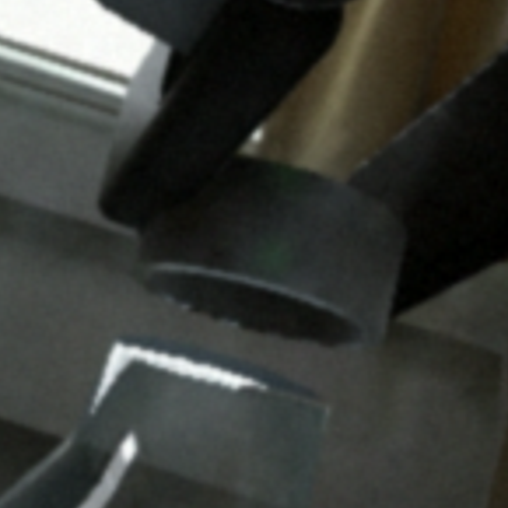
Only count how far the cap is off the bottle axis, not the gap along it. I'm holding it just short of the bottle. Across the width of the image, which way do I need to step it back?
To the left.

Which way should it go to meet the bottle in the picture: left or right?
Left

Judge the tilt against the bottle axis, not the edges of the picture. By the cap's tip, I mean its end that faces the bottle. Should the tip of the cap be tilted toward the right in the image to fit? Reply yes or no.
no

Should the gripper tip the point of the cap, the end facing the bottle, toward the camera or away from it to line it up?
Away from it

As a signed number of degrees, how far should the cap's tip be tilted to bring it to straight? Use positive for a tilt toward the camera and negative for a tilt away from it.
-15°
